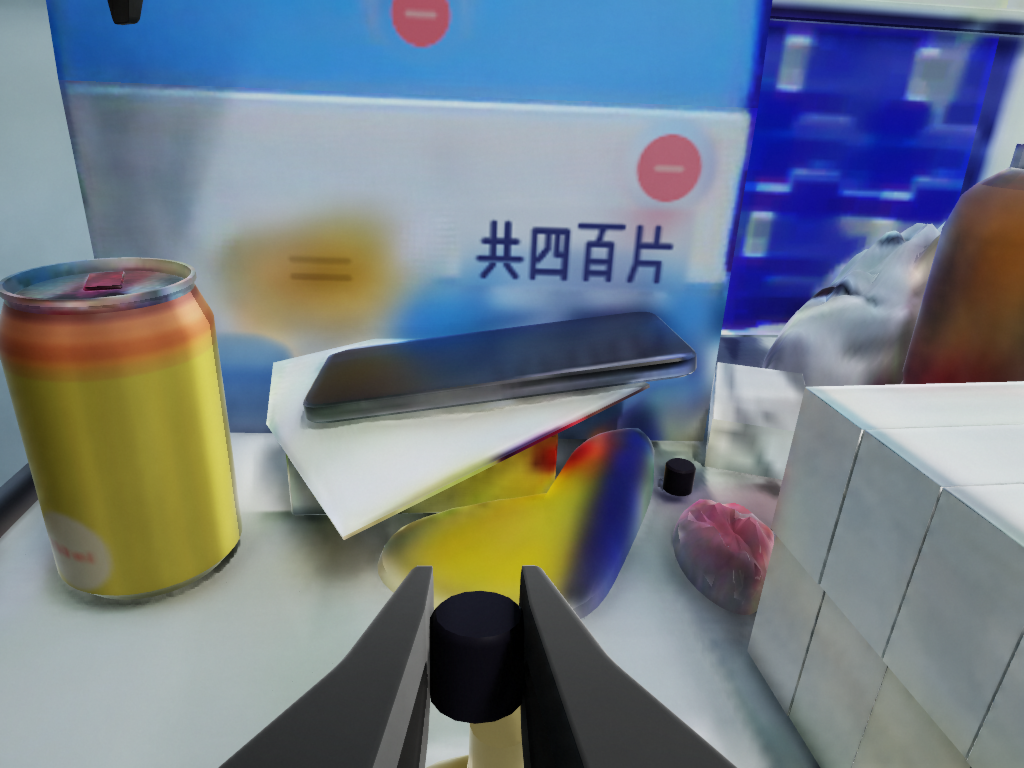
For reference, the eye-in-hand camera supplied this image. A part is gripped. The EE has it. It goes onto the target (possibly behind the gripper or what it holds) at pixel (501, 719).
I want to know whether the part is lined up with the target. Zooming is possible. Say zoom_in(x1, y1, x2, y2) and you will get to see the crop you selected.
zoom_in(310, 528, 550, 768)
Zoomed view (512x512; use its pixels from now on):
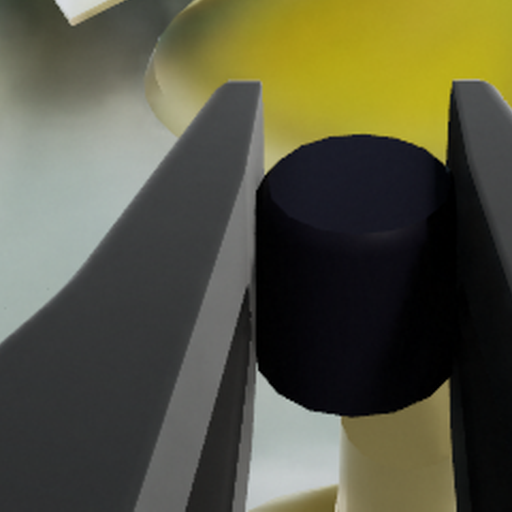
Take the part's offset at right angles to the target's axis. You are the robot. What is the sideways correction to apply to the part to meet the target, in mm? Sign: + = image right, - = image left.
+4 mm
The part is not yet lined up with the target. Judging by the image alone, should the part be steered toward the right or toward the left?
Toward the right
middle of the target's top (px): [408, 409]
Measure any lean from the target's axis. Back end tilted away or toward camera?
away
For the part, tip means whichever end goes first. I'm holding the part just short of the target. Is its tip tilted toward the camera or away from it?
Toward the camera.
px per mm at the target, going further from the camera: 10.0
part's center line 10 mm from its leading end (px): [359, 230]
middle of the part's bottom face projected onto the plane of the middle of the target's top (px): [353, 506]
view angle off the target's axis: 41°
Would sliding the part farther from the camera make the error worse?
No
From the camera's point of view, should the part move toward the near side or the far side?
Toward the far side.
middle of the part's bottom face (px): [357, 351]
